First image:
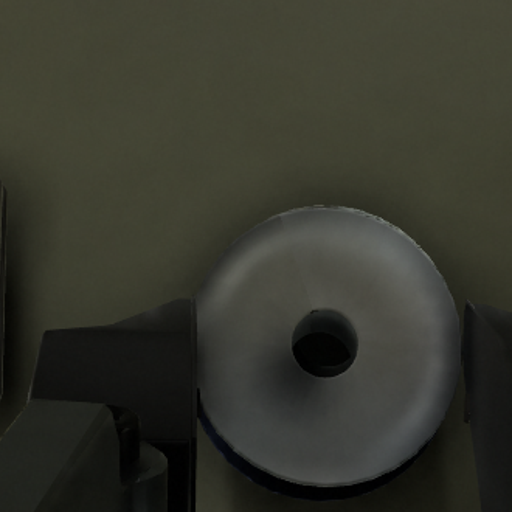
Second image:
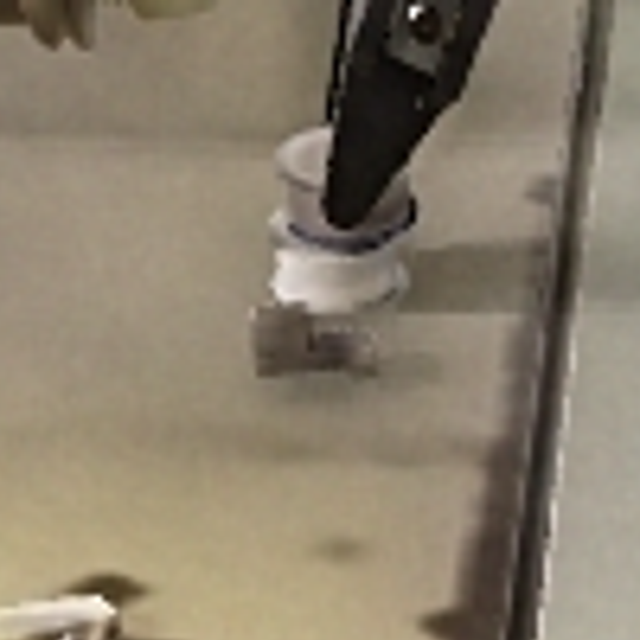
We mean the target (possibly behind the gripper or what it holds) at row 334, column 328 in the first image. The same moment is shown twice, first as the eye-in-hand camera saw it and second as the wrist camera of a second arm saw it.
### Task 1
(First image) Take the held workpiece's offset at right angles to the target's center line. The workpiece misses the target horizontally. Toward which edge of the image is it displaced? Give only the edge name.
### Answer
left
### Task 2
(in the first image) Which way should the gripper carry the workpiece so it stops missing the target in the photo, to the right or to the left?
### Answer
It should carry it to the right.
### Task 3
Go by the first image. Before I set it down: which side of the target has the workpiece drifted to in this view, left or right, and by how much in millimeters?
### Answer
Left, 1 millimeter
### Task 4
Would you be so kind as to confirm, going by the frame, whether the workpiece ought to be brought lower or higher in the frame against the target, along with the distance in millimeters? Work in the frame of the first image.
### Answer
Higher, 3 mm
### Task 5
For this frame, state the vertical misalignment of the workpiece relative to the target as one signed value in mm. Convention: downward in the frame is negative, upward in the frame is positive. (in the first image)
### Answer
-3 mm
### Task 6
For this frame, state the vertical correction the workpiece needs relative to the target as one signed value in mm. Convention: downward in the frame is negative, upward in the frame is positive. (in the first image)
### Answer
+3 mm
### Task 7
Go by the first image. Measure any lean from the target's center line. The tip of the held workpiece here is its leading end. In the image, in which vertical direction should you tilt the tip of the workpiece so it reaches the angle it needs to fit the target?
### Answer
Up
